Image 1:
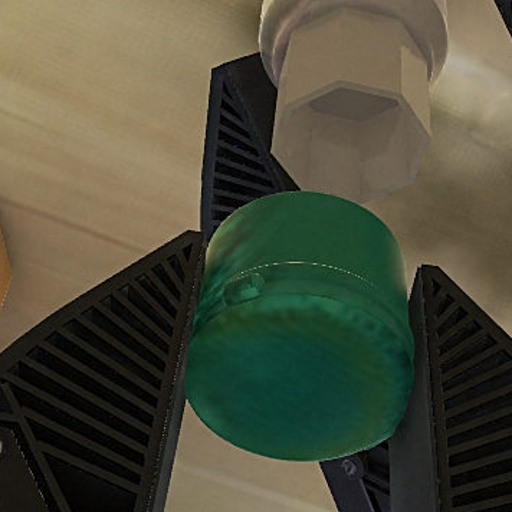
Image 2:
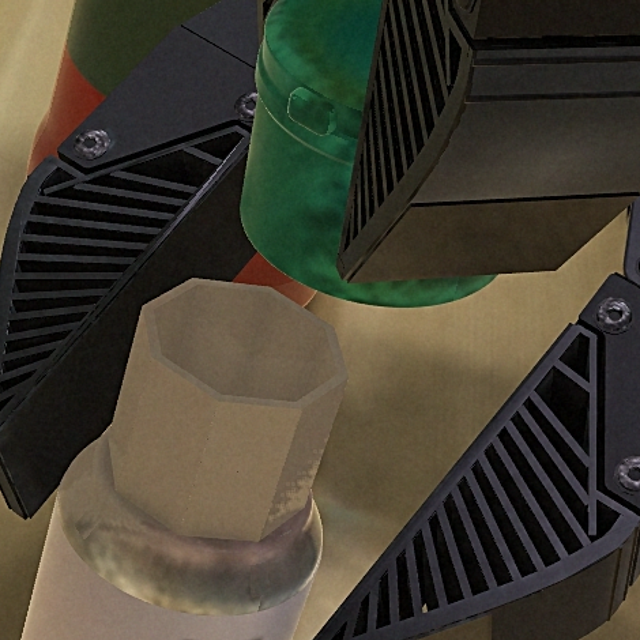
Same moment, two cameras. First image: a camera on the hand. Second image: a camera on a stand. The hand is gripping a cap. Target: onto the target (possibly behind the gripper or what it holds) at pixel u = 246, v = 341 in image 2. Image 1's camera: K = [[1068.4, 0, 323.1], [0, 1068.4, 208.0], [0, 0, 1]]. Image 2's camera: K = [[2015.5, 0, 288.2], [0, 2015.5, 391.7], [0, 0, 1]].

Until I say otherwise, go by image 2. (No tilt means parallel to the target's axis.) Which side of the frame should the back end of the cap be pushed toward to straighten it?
Right
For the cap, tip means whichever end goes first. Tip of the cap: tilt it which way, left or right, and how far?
6° to the left
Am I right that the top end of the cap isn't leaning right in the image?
Yes
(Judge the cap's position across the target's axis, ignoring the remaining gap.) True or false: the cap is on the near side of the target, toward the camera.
True
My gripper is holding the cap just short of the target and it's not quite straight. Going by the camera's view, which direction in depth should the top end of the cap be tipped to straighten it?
Away from the camera
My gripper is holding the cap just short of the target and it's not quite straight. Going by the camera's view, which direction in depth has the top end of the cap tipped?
Toward the camera
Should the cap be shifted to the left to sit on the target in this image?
Yes
